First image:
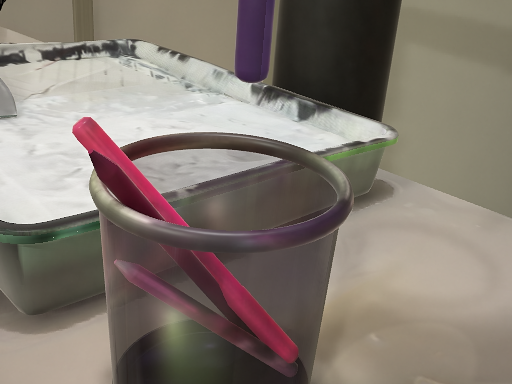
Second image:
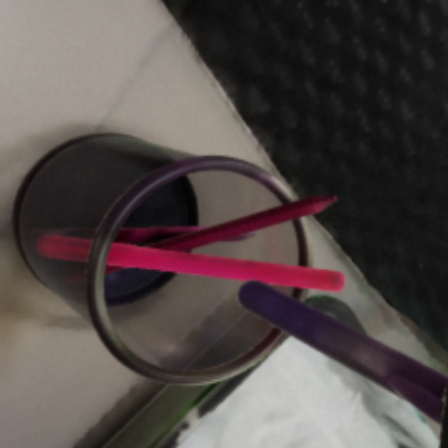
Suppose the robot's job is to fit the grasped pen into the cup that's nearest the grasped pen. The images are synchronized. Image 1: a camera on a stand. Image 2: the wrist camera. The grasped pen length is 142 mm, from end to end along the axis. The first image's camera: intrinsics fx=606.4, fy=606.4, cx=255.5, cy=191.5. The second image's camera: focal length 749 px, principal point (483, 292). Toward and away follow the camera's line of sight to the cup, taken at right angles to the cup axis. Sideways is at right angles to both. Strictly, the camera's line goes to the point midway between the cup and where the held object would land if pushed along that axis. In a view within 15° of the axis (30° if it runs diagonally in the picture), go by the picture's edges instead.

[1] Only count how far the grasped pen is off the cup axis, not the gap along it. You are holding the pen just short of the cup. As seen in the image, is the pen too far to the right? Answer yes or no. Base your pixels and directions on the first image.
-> Yes
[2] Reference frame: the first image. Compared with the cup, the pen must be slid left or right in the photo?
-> Left
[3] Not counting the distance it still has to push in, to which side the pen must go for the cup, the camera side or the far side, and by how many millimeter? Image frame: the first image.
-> To the far side, 4 mm.
